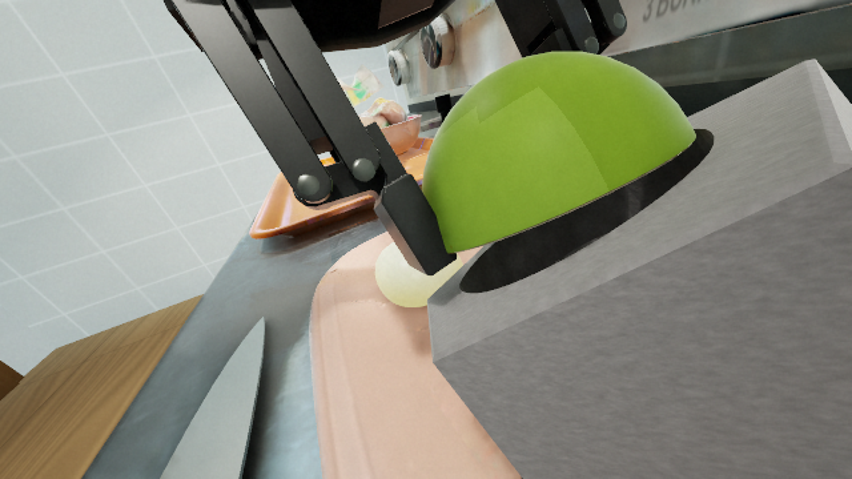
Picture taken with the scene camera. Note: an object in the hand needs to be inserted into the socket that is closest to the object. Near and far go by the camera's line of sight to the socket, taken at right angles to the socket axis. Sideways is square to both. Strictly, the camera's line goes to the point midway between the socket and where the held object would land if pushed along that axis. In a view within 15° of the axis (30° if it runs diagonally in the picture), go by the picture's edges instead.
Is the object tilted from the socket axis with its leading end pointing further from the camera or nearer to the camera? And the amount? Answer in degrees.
Further, 1°

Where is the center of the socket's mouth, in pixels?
(555, 218)

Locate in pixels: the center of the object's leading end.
(537, 200)

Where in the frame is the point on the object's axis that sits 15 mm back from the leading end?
(509, 142)

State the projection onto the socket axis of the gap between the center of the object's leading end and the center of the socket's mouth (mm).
5.9 mm

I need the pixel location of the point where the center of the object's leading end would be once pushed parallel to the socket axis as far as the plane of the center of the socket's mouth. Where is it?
(552, 219)

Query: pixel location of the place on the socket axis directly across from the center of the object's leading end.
(539, 198)
